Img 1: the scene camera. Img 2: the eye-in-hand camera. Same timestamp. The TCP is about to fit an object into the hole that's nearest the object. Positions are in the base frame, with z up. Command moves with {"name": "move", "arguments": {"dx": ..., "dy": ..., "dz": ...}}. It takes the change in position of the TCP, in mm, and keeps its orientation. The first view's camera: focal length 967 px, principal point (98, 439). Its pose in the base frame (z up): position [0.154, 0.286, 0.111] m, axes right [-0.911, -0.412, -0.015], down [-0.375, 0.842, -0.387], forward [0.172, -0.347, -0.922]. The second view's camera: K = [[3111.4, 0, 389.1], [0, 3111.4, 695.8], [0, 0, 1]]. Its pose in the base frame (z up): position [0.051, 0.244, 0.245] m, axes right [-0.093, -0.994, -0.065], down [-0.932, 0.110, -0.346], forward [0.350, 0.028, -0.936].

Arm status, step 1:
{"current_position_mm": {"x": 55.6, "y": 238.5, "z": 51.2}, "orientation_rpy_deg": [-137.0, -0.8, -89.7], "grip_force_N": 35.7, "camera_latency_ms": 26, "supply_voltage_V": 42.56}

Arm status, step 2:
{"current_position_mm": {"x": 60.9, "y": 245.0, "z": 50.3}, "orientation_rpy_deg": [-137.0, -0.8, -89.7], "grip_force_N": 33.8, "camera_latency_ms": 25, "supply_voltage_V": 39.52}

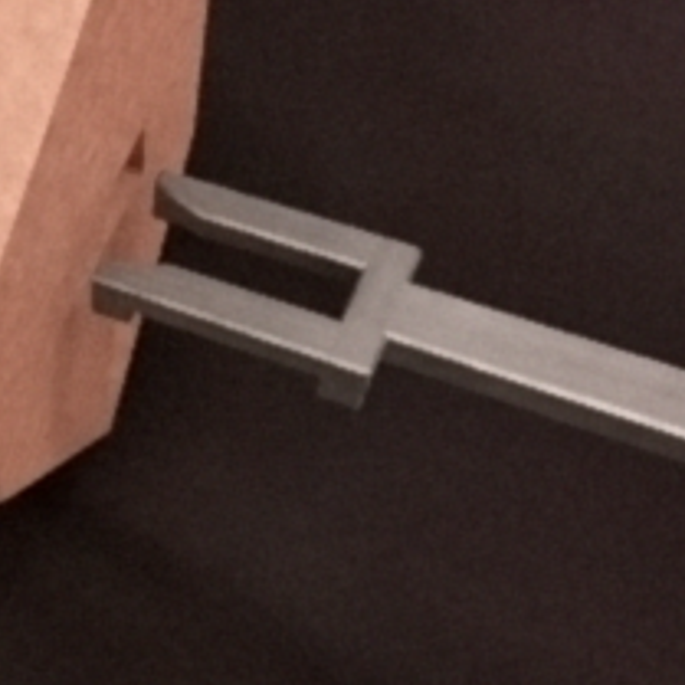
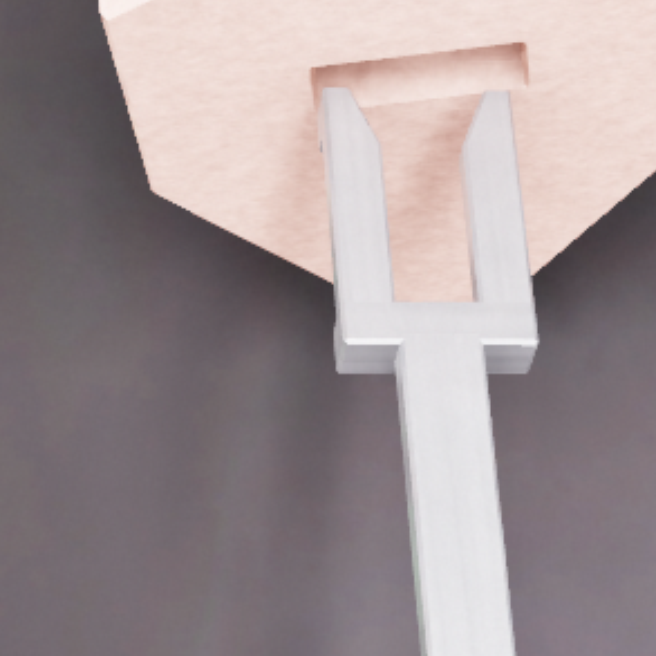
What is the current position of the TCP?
{"x": 60.9, "y": 245.0, "z": 50.3}

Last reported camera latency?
25 ms

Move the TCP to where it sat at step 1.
{"name": "move", "arguments": {"dx": -5.3, "dy": -6.5, "dz": 0.9}}
